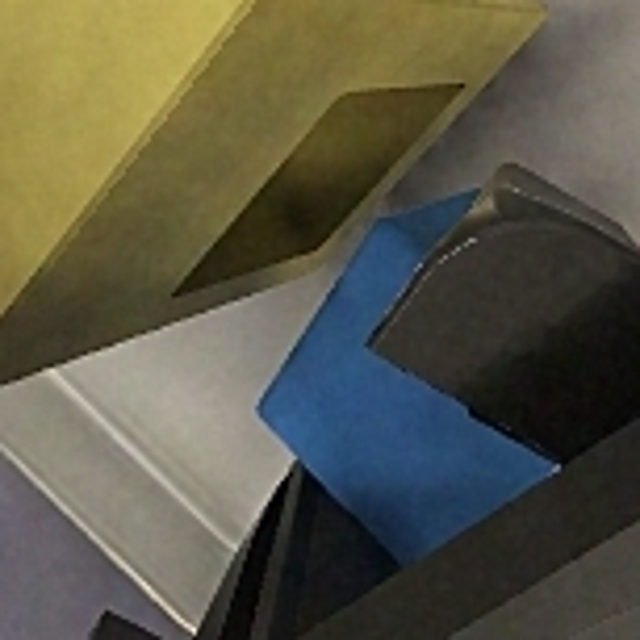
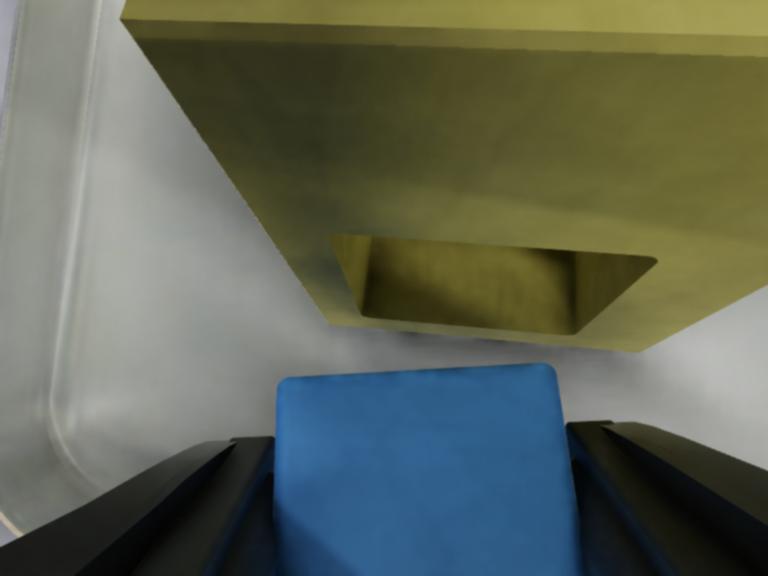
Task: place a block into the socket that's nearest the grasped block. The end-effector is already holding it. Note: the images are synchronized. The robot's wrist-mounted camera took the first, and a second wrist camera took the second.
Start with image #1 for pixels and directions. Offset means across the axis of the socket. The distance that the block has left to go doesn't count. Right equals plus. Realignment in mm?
5 mm

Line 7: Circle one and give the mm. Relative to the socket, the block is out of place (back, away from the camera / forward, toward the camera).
Back, away from the camera, 8 mm

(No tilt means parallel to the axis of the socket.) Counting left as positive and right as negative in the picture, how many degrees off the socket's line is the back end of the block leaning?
-8°

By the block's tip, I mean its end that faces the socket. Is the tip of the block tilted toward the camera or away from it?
away

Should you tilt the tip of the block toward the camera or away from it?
toward
